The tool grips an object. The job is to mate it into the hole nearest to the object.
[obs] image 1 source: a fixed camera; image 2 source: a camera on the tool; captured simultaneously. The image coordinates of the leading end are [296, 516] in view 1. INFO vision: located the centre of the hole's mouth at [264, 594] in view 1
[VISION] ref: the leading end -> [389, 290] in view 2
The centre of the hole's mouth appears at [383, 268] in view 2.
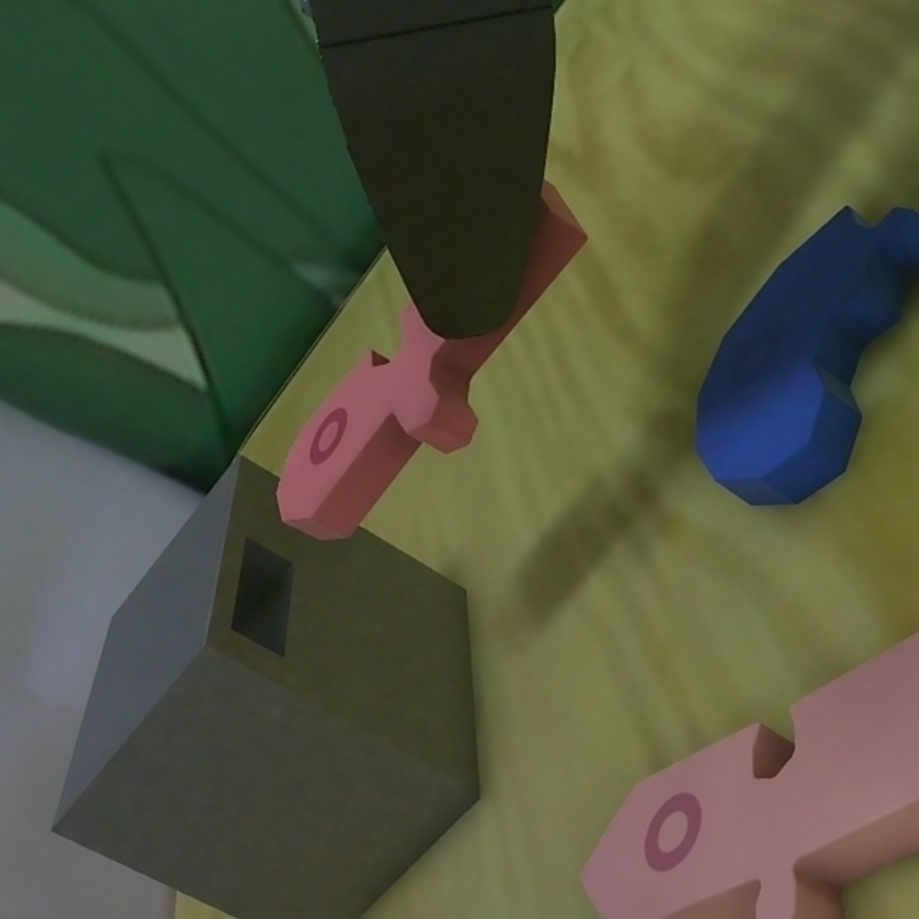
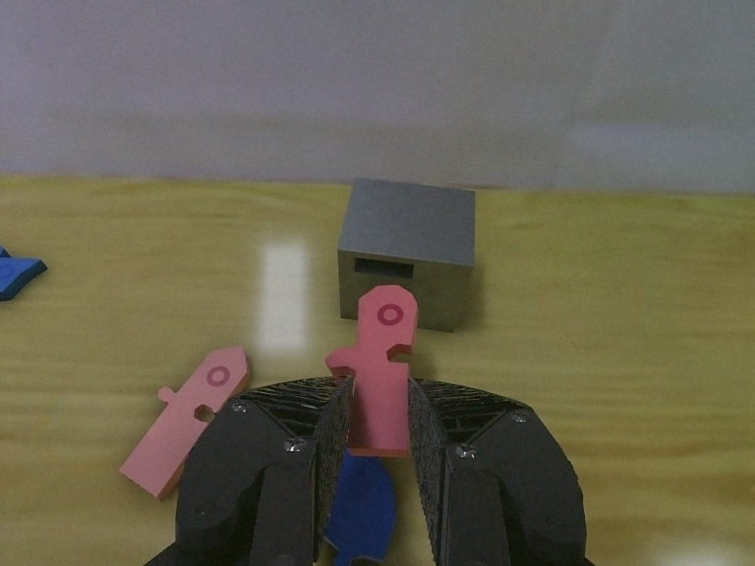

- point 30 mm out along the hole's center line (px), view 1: [371, 467]
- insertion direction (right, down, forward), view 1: [-0.60, 0.70, 0.39]
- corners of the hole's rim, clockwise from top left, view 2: [353, 257], [414, 264], [411, 279], [353, 271]
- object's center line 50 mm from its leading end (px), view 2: [380, 407]
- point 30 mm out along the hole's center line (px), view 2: [373, 327]
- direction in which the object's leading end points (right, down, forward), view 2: [0.07, -0.79, 0.60]
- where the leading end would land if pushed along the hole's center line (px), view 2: [393, 265]
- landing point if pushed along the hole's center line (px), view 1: [251, 571]

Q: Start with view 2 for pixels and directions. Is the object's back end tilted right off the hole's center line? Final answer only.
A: yes

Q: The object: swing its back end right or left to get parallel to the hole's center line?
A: left

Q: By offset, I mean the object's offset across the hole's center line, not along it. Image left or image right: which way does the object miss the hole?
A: Image right

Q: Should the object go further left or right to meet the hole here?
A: left

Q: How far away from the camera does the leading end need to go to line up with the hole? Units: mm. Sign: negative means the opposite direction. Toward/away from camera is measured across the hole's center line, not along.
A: 3

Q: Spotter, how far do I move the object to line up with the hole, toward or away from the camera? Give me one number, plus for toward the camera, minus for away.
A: -3 mm

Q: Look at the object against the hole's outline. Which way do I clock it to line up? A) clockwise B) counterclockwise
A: A

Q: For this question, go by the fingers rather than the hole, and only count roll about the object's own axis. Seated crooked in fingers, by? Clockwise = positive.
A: -8°

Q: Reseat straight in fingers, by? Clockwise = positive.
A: +8°

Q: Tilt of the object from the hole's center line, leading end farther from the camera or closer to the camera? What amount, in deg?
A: 0°
